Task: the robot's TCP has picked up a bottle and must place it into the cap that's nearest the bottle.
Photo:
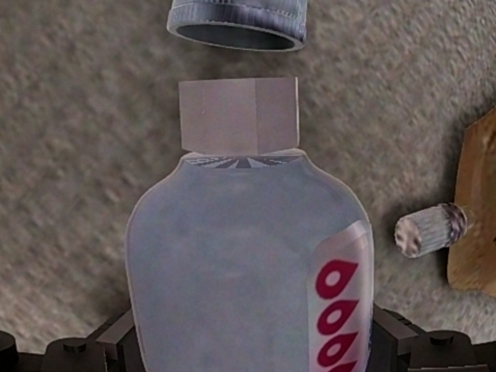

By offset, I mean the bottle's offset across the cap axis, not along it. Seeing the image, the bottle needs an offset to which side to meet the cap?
The left

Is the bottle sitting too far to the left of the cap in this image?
No

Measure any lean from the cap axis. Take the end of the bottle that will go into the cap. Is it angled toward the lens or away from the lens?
Toward the lens

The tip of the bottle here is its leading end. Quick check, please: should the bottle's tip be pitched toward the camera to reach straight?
No

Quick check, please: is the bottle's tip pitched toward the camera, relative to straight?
Yes

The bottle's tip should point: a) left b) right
b

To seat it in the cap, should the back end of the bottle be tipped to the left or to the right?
left

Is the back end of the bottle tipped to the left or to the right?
right

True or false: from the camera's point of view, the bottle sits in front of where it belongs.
True

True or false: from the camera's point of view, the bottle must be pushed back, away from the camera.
True
